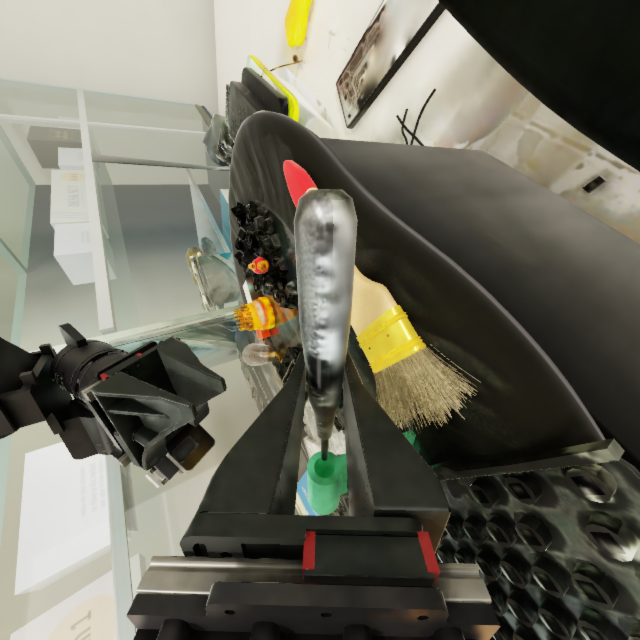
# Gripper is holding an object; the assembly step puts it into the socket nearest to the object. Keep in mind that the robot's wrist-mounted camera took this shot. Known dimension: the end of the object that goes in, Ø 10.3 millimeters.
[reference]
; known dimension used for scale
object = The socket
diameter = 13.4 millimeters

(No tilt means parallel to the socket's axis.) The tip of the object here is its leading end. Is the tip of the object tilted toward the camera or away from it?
toward
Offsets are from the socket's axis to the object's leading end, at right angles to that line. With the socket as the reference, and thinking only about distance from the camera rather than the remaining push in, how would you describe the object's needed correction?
Closer to the camera
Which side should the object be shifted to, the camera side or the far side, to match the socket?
The camera side, 4.5 mm.
